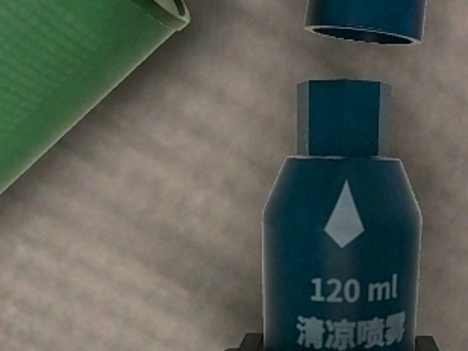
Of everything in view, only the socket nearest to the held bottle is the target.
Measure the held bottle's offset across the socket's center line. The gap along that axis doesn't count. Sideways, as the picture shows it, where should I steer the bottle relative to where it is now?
Further right

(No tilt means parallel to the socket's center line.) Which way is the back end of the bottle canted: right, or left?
It's canted right.

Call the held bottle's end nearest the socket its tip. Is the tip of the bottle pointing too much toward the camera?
No

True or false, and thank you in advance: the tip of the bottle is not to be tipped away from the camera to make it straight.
True

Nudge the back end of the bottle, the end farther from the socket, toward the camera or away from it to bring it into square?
Away from it
